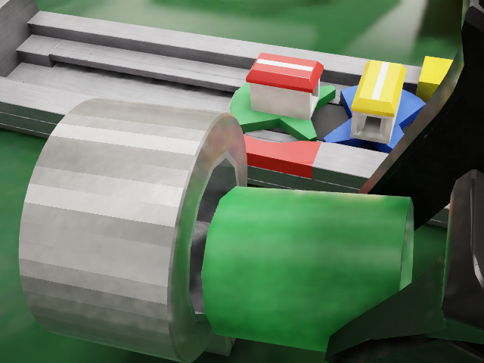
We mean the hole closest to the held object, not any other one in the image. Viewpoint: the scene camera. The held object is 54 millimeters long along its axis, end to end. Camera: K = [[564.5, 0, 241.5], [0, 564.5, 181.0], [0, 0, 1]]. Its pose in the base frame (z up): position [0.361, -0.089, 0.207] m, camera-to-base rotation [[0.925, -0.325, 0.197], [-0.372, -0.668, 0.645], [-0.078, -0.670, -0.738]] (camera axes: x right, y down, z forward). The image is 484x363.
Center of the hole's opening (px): (216, 236)
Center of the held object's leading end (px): (232, 260)
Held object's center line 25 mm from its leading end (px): (308, 268)
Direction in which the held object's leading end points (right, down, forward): [-0.93, -0.05, 0.35]
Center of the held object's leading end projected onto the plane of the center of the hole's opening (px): (220, 258)
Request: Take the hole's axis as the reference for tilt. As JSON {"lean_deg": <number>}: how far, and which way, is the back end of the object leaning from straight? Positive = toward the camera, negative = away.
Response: {"lean_deg": 8}
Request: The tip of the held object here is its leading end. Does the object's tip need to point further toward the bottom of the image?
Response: No
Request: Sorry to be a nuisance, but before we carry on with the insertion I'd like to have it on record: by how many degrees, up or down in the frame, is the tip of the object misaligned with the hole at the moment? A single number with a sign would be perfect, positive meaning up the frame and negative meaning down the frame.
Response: -4°
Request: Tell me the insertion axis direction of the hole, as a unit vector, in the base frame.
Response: [-0.80, 0.60, 0.00]
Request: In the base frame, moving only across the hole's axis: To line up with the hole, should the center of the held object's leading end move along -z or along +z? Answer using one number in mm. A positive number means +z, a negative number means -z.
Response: +12.1
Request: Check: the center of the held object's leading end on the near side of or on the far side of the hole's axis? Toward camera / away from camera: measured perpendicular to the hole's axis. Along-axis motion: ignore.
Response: Far side
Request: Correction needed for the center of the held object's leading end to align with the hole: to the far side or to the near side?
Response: Near side
